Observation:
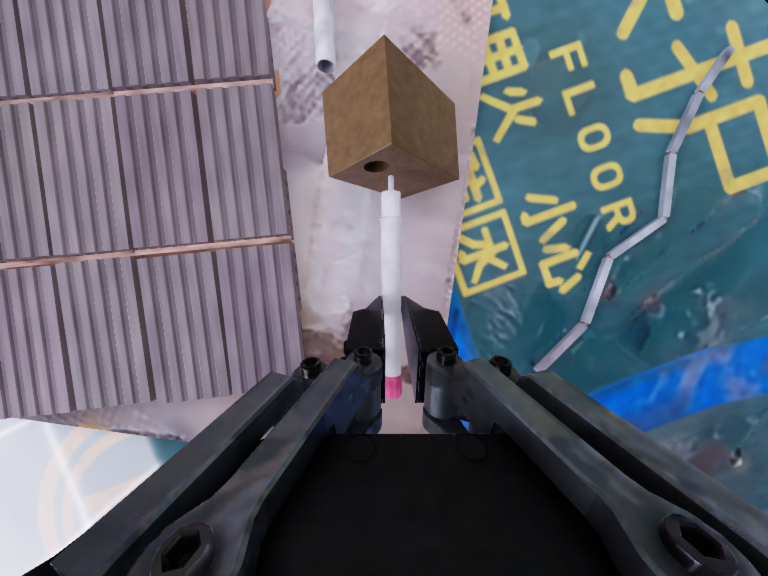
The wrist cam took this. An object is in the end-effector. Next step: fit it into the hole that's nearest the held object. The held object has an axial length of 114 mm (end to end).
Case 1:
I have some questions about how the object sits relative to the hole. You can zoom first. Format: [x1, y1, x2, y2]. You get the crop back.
[320, 130, 460, 270]
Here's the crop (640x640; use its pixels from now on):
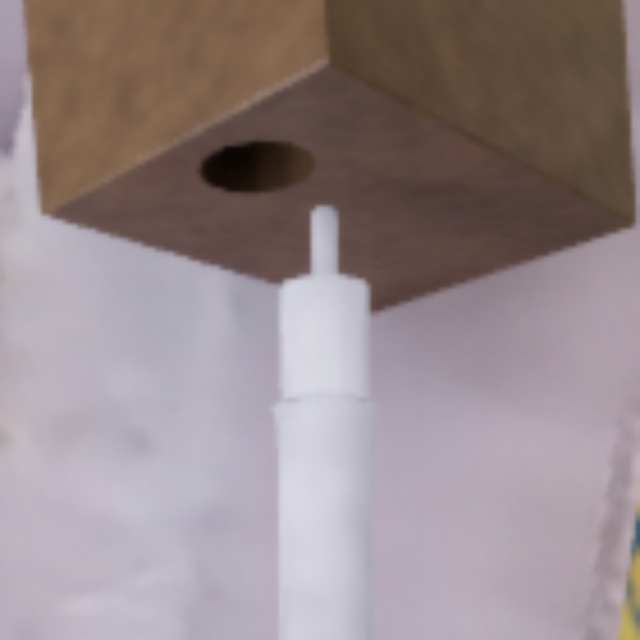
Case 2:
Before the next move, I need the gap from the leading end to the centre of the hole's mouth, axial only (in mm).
3.7 mm
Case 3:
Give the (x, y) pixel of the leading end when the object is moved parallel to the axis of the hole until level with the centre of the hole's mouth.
(321, 170)
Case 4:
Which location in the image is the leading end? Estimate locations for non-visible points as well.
(323, 205)
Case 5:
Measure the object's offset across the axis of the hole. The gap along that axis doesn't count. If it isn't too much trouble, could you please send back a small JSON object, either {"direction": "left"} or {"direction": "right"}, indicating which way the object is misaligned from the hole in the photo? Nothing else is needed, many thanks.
{"direction": "right"}
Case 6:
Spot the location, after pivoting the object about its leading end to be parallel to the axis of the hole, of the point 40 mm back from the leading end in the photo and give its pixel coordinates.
(349, 577)
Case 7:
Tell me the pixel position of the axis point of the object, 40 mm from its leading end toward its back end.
(326, 579)
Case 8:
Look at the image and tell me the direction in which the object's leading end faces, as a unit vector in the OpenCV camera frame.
[-0.01, -0.99, -0.12]
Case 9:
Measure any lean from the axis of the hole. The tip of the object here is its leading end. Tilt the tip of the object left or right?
Left
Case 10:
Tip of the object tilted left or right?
Right
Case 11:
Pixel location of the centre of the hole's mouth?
(257, 168)
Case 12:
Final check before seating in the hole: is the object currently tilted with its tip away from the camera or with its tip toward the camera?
It is tilted with its tip 5° toward the camera.
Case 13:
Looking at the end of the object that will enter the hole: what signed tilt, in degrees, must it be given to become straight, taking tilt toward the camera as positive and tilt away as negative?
-5°
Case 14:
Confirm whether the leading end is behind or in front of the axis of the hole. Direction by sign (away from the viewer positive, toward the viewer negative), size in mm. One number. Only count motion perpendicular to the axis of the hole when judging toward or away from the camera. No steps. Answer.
1.8
